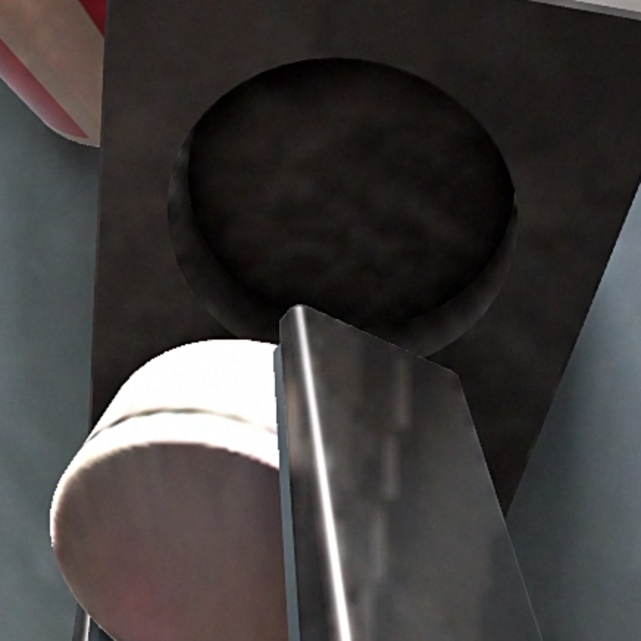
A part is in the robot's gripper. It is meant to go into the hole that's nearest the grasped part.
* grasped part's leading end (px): x=259, y=472
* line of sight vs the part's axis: 43°
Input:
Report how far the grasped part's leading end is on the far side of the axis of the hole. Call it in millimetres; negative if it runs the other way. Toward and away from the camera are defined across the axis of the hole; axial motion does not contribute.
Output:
26.2
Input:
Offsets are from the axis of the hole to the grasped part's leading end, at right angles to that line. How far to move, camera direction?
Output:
26.2 mm toward the camera.
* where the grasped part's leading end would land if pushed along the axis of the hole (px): x=282, y=386
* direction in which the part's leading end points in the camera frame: [0.29, -0.53, 0.80]
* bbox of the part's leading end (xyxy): [108, 334, 421, 590]
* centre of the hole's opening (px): x=336, y=230
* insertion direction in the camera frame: [0.20, -0.56, 0.80]
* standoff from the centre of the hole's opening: 18.5 mm
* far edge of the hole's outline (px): x=300, y=366
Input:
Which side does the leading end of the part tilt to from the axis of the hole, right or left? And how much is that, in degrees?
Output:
right, 5°
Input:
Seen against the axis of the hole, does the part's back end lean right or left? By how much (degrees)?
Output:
left, 5°
